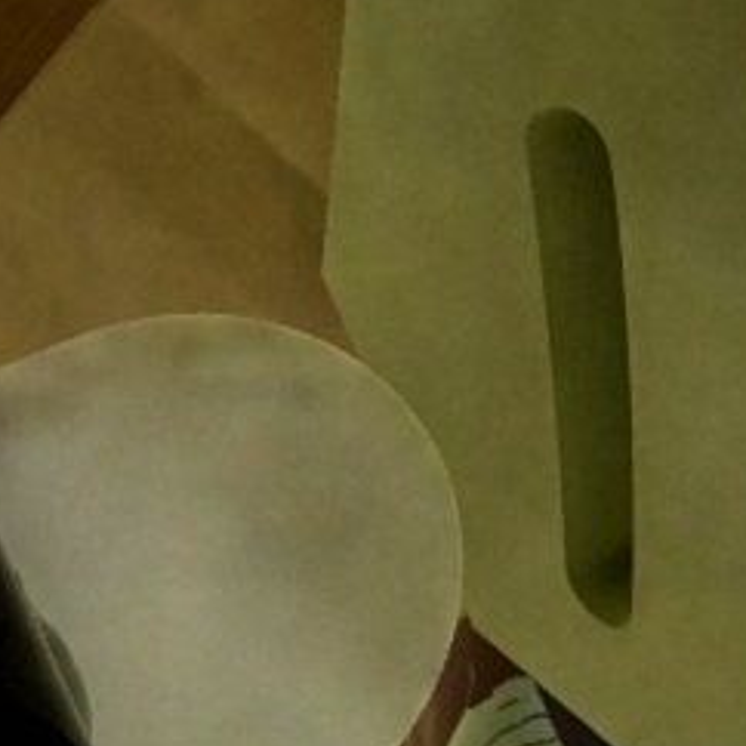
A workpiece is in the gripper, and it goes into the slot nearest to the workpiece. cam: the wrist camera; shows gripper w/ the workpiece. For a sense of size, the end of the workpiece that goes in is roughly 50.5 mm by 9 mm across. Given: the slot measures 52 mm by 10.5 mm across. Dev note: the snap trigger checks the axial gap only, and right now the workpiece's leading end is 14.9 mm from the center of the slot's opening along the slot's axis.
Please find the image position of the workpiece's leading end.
(448, 503)
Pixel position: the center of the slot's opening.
(590, 398)
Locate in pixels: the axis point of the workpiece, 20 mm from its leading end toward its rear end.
(243, 608)
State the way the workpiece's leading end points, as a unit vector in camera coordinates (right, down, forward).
[0.88, -0.39, 0.29]
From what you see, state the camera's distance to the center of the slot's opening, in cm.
8.7 cm
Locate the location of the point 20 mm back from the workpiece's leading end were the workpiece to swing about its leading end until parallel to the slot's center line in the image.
(241, 604)
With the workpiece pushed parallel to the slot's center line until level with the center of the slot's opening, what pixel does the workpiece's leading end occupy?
(577, 436)
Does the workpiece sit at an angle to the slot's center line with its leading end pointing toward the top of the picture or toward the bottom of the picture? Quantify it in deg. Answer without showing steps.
1° up
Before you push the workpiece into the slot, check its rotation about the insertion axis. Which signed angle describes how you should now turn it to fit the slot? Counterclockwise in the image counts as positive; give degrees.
-4°
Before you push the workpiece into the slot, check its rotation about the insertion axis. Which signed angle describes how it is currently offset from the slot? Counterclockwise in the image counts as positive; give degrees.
+4°
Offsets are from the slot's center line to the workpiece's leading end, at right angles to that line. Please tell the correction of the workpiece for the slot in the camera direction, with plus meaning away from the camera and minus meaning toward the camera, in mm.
-5 mm
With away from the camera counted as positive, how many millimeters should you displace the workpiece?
-5 mm
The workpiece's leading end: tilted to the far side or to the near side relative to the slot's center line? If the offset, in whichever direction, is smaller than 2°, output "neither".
neither
